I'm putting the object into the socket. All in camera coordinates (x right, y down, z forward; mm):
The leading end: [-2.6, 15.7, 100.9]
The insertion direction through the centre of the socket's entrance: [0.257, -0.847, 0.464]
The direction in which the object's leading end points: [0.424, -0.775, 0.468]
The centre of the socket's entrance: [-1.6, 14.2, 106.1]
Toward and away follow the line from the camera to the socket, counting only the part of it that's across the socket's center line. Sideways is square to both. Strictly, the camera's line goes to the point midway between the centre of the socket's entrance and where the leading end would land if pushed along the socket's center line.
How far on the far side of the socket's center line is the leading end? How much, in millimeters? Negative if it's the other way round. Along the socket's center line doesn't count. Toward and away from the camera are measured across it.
-4
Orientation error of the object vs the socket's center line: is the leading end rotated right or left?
right
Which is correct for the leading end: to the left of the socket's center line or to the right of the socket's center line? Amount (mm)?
1 mm left
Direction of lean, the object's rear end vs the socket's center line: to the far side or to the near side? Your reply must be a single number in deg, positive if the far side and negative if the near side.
-1
